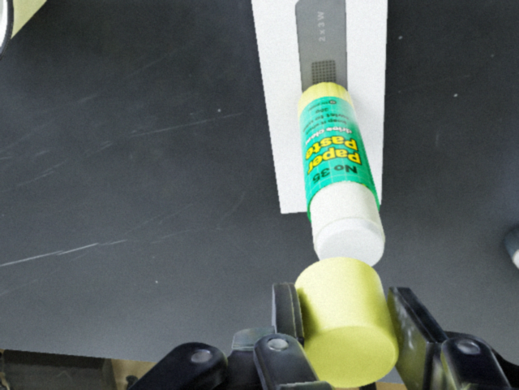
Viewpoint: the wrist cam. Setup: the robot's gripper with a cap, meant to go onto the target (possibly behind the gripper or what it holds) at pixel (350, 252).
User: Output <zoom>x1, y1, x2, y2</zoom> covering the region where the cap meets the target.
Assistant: <zoom>200, 140, 450, 390</zoom>
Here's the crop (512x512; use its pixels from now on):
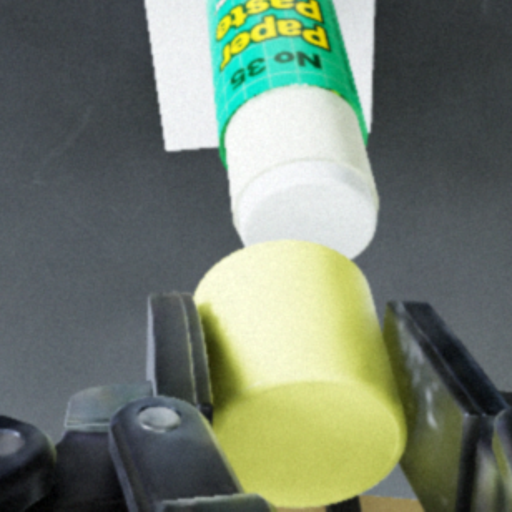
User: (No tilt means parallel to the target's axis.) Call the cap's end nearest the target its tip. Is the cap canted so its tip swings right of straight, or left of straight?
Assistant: Left
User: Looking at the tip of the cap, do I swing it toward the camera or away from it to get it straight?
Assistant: Toward
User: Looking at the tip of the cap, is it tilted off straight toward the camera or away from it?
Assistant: Away
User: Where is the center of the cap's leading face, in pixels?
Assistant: (280,307)
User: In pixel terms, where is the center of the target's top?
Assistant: (308,230)
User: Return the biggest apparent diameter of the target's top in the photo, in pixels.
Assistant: 138 px
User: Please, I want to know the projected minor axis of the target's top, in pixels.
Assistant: 94 px
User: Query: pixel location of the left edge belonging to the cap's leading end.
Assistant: (193,320)
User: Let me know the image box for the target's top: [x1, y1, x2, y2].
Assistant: [240, 180, 377, 276]
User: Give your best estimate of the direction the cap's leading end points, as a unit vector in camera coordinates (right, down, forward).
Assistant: [0.01, -0.54, 0.84]
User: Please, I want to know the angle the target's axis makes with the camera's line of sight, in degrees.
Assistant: 47°
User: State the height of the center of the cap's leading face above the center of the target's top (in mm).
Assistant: 17.2 mm
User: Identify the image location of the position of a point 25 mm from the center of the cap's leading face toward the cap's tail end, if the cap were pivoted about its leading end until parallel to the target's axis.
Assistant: (299,436)
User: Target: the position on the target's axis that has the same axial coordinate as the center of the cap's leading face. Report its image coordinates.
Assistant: (322,303)
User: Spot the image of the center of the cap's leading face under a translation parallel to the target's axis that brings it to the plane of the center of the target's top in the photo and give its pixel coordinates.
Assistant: (270,234)
